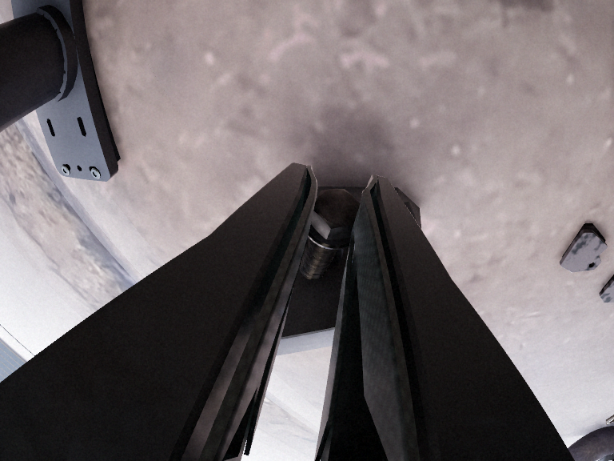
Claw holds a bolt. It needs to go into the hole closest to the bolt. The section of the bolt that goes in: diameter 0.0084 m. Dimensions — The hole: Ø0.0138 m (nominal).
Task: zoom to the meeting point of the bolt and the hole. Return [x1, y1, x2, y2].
[270, 220, 390, 340]
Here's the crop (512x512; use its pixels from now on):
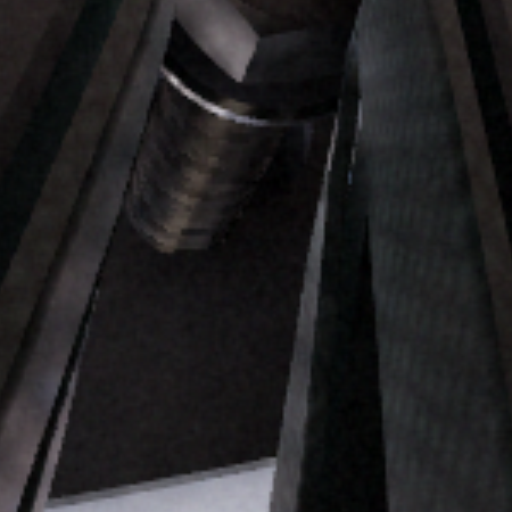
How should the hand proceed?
Tilt the bolt's tail end 14° to the left and 2° away from the viewer, pivoting on its leading end. Move the bolt 0.0036 m to the right and 0.0064 m away from the viewer. Then push it straight in.
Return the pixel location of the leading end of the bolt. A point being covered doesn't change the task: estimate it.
(182,203)
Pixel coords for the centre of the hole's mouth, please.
(221,131)
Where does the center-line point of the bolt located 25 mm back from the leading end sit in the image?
(255,30)
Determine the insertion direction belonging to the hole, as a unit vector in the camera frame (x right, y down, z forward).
[0.09, 0.51, 0.85]
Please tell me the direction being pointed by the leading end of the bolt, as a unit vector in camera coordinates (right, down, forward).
[-0.15, 0.50, 0.85]
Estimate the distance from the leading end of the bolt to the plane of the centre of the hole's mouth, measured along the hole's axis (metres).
0.0017 m
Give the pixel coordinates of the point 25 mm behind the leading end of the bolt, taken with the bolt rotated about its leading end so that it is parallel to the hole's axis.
(151,24)
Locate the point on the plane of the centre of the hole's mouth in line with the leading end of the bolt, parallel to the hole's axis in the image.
(183,213)
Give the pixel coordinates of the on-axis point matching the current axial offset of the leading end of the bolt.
(220,120)
